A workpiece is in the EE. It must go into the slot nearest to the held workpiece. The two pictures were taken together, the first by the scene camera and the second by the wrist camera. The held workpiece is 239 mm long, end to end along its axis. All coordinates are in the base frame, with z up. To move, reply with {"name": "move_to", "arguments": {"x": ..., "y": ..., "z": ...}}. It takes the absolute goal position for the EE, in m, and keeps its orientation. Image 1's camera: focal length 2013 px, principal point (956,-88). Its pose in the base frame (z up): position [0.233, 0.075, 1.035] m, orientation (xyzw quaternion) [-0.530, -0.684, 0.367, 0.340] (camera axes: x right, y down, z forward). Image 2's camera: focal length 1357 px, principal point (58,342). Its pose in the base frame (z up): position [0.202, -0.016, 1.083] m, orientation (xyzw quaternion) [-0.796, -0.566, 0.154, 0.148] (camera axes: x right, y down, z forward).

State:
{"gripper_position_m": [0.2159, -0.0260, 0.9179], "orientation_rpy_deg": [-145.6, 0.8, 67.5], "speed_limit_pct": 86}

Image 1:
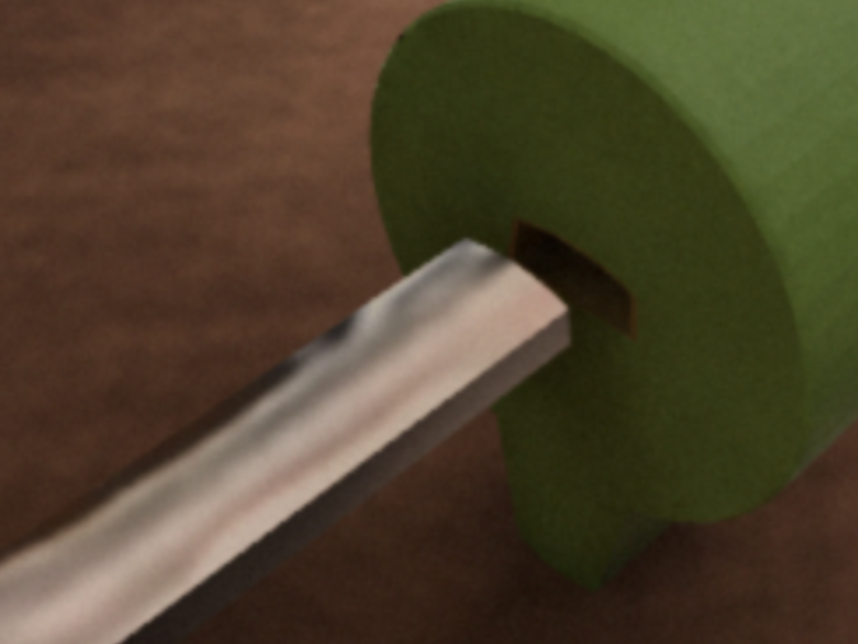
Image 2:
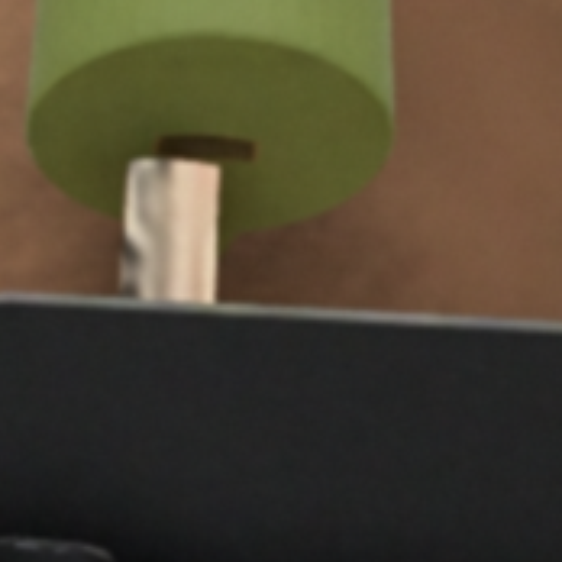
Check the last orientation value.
[-145.6, 0.8, 67.5]
